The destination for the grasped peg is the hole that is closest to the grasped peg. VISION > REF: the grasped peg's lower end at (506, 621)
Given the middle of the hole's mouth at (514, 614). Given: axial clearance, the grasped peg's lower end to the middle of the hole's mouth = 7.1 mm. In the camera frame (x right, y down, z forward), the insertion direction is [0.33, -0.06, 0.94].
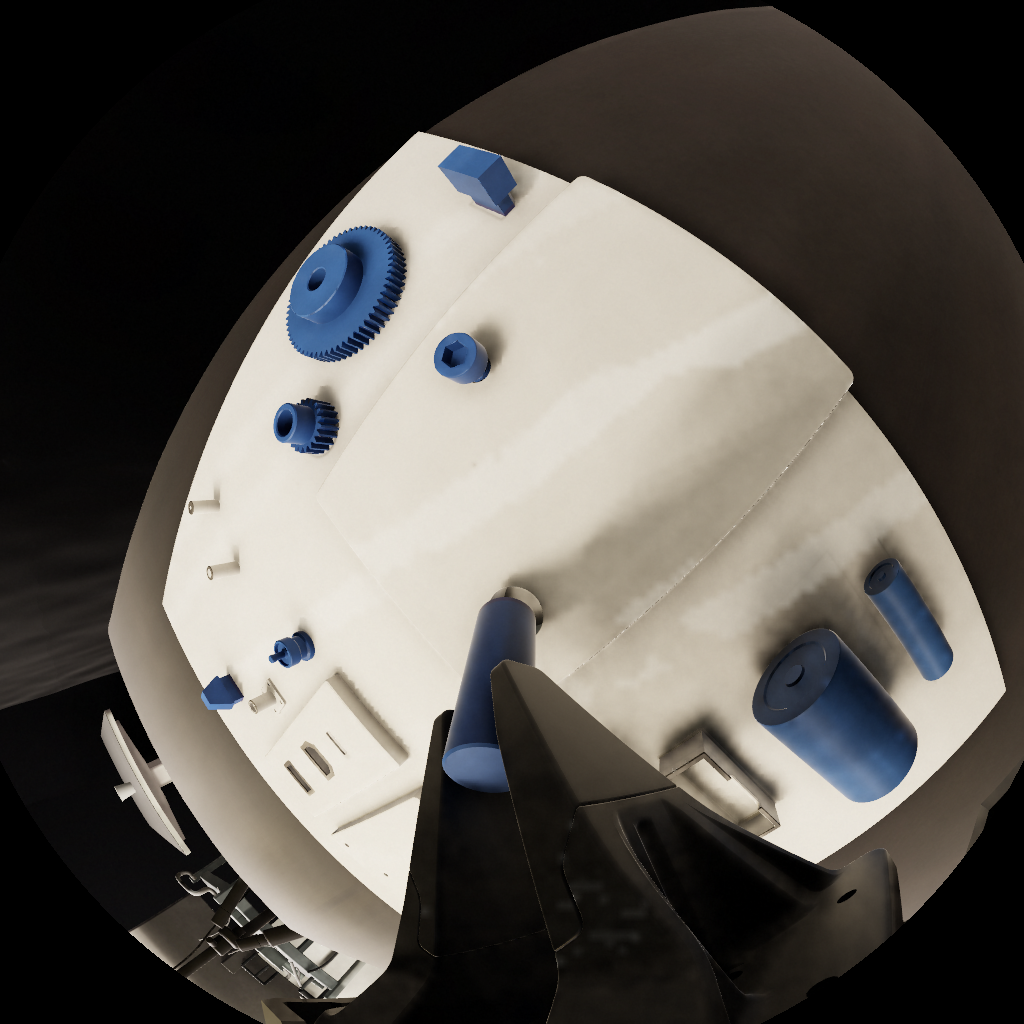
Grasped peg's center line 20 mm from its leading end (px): (500, 668)
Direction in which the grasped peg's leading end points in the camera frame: [0.06, -0.31, 0.95]
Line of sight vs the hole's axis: 26°
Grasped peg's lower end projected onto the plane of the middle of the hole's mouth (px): (514, 613)
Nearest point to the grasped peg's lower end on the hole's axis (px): (506, 622)
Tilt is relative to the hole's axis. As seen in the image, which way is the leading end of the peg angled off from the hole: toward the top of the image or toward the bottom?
top
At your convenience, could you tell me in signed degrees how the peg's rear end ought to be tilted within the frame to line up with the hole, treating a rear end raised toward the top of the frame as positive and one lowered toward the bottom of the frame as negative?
+14°
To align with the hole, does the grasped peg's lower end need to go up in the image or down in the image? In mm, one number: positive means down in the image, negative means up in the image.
+0.4
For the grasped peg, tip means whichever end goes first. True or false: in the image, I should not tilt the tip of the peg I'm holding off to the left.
True
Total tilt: 21°
